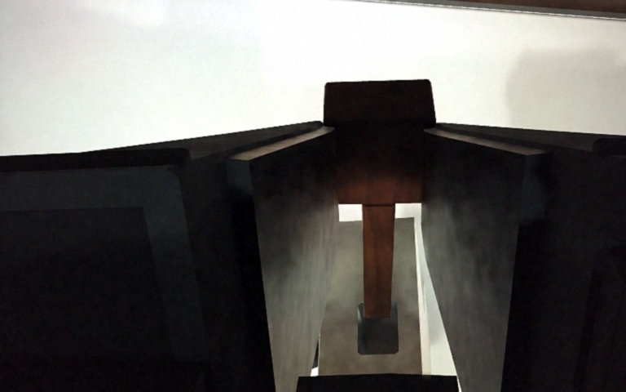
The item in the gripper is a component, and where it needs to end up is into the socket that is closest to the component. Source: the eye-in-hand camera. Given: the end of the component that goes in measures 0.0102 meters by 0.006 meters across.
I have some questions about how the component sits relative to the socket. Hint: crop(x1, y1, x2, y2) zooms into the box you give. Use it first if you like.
crop(280, 122, 550, 392)
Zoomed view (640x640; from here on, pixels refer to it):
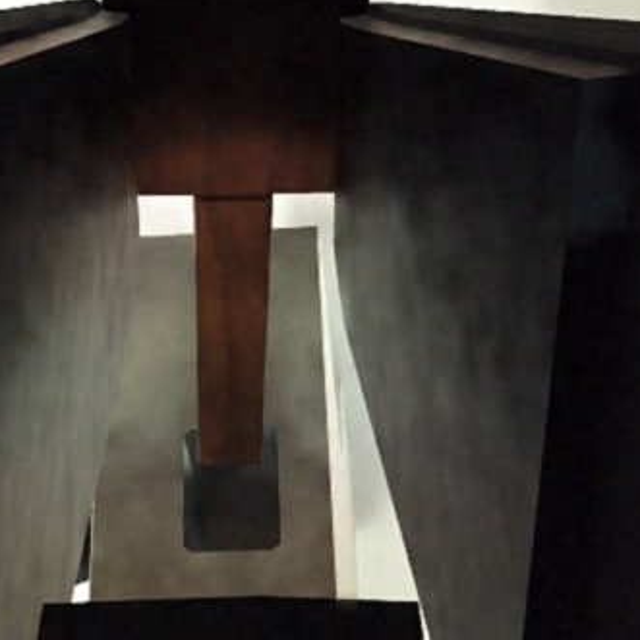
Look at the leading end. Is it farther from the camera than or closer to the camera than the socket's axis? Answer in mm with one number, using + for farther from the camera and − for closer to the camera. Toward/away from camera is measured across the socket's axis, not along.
-4.1
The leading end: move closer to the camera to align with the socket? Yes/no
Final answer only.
no
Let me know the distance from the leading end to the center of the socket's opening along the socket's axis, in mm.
16.6
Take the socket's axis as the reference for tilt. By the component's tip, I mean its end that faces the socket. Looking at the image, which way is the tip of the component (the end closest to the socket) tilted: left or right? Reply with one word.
left
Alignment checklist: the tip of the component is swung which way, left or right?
left
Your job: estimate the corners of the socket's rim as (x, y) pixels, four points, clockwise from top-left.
(183, 429), (276, 425), (280, 549), (183, 552)
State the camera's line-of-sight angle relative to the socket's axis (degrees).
28
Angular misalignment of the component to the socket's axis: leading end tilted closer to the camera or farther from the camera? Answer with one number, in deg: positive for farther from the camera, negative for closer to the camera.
-5
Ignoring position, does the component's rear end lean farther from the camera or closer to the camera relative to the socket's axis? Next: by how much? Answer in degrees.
5 degrees farther
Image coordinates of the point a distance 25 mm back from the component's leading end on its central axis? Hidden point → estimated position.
(230, 273)
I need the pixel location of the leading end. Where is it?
(229, 443)
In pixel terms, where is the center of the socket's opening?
(230, 488)
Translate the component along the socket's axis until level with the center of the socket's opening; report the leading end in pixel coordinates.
(245, 521)
